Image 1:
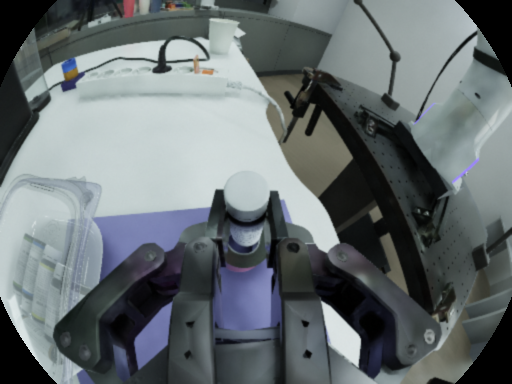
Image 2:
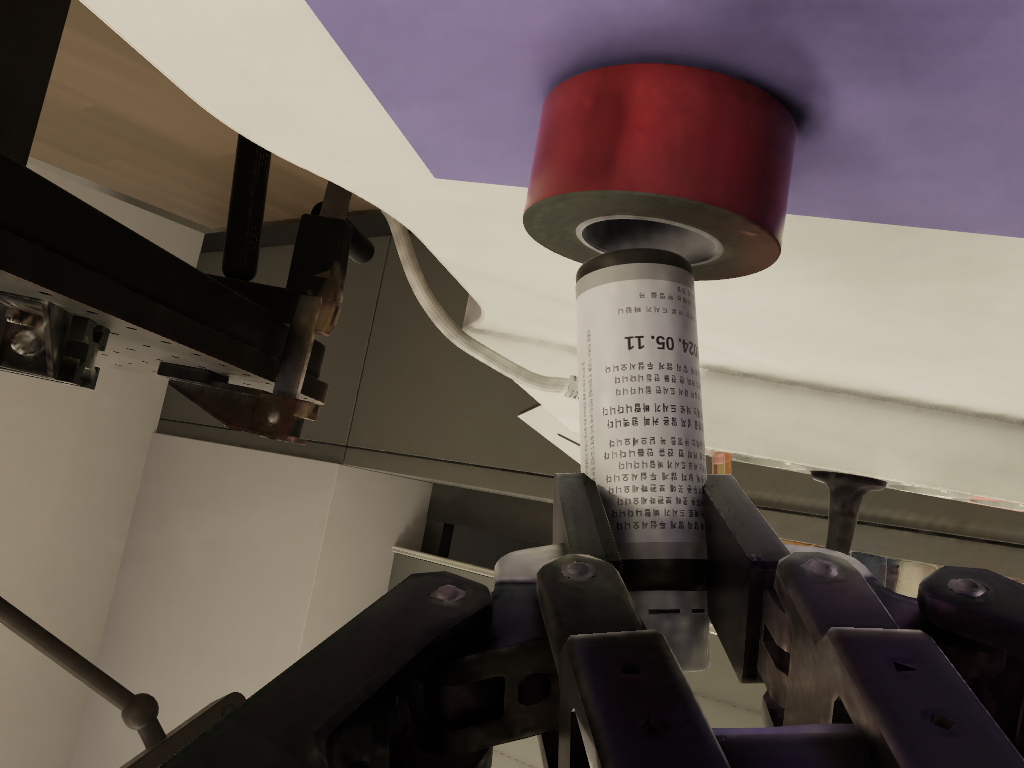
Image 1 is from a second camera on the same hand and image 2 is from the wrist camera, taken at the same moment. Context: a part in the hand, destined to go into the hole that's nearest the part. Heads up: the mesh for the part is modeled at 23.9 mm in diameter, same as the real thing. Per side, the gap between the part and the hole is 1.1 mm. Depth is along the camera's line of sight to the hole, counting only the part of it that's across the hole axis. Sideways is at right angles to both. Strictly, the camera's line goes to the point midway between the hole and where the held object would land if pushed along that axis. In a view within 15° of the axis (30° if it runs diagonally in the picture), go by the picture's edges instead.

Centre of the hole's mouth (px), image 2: (648, 243)

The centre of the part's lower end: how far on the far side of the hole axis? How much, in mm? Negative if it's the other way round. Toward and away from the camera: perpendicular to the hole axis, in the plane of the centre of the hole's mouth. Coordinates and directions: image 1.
3.3

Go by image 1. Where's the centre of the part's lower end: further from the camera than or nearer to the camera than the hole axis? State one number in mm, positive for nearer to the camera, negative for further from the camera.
-3.3
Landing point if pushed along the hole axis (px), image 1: (245, 234)
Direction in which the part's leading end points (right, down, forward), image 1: [-0.05, 0.45, 0.89]
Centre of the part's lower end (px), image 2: (633, 267)
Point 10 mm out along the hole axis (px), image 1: (245, 233)
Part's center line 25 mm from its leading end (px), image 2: (638, 386)
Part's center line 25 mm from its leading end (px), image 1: (246, 224)
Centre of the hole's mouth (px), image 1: (243, 237)
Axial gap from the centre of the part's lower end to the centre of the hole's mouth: 4.8 mm
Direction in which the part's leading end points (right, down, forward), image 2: [-0.01, -0.97, 0.24]
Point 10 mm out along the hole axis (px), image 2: (640, 290)

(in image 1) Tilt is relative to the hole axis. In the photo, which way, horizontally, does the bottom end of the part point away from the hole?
Right

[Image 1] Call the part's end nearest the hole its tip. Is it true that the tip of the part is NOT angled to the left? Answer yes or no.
yes
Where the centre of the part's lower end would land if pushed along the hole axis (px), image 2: (637, 245)
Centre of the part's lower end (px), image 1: (246, 233)

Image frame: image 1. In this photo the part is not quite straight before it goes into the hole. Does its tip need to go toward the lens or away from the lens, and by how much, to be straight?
Toward the lens, 11°

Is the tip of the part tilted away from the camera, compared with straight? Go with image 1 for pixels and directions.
Yes

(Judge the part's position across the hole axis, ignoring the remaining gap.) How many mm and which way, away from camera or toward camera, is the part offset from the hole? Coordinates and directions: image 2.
2.5 mm away from the camera.

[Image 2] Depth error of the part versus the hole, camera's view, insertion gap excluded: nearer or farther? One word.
farther
